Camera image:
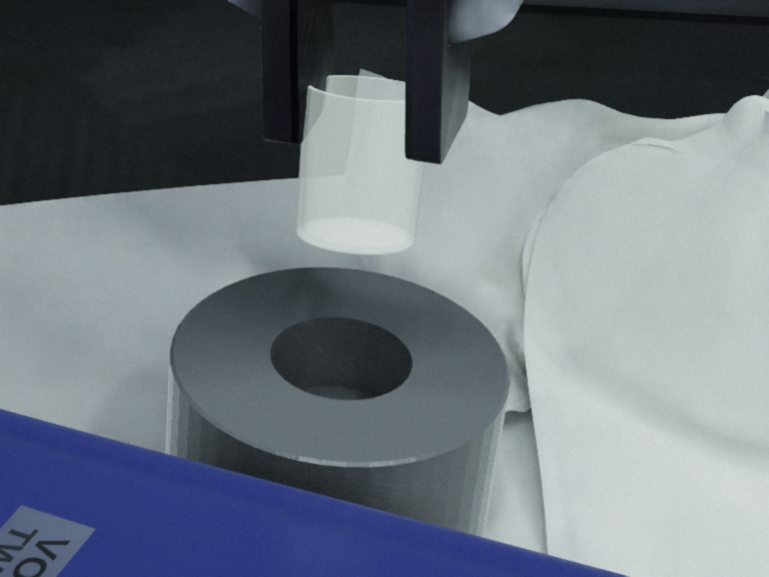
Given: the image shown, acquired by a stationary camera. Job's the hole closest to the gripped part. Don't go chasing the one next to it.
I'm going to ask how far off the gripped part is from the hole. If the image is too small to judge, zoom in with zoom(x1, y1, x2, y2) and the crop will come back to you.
zoom(140, 0, 600, 460)
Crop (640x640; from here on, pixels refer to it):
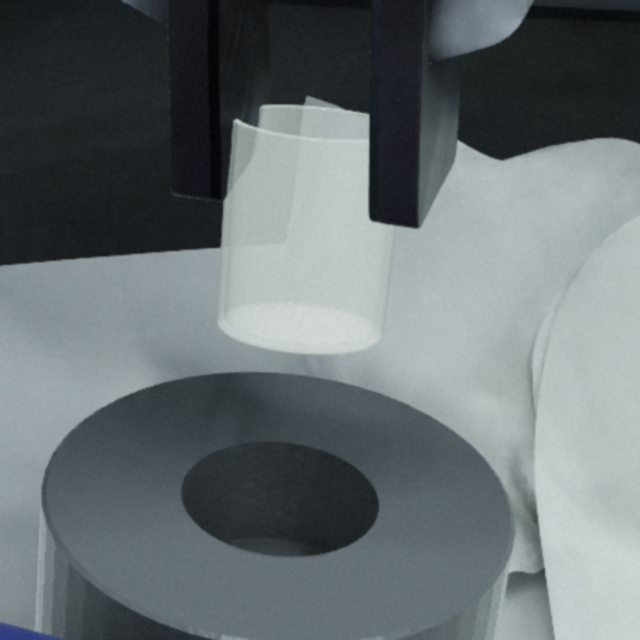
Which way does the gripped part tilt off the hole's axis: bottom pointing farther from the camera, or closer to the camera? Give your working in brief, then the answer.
If it were straight, the gripped part would be seen about 59° from end-on
It's seen about 75° from end-on
Its rear end leans 75 - 59 = 16° farther from the camera, so its bottom points closer to the camera
Final answer: Closer
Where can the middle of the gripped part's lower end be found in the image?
(299, 332)
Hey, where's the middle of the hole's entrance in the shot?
(280, 497)
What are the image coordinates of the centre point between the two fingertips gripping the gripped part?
(318, 175)
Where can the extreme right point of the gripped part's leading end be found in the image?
(382, 340)
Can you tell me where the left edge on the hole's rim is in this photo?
(181, 487)
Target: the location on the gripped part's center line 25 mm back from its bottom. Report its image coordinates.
(315, 151)
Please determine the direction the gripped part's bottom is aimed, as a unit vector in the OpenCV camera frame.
[-0.09, 0.95, 0.29]
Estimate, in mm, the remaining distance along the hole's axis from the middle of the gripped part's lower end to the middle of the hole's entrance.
27.2 mm
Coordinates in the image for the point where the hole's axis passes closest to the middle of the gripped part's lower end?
(297, 333)
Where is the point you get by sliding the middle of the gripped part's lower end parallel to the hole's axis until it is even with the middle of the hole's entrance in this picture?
(281, 497)
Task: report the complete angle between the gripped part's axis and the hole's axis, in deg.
16°
